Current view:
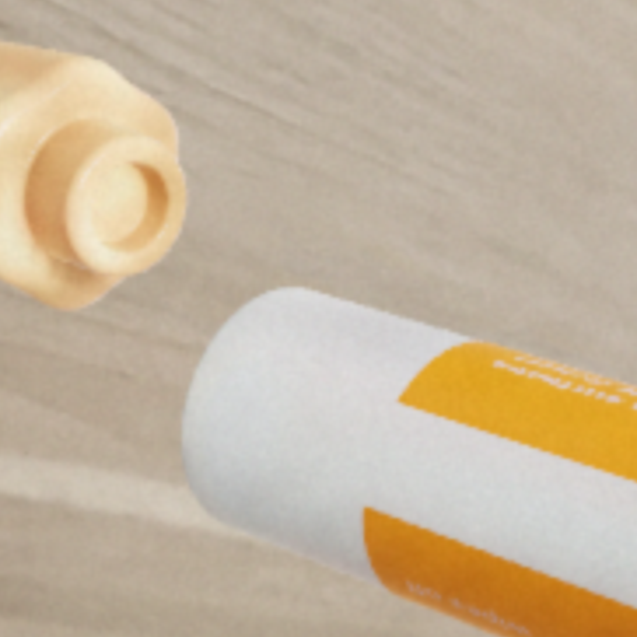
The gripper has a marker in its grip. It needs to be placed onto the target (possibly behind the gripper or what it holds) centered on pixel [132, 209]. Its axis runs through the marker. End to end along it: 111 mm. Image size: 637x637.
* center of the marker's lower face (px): [270, 408]
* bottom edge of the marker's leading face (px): [227, 525]
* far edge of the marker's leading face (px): [342, 436]
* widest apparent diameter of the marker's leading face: 249 px
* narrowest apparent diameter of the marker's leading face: 164 px
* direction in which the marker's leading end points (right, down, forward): [-0.81, -0.27, 0.52]
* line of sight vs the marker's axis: 49 degrees
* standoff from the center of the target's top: 17 mm
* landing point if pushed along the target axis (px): [123, 338]
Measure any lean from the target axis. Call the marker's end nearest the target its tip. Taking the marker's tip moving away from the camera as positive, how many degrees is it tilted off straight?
-4°
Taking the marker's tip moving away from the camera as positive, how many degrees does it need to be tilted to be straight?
4°
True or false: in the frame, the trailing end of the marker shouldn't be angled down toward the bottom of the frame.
False
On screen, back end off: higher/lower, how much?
Higher, 4°
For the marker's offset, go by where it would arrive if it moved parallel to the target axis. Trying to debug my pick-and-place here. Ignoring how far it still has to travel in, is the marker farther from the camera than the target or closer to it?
Farther
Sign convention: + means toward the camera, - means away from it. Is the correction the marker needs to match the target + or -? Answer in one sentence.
The correction is +.
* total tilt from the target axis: 6 degrees
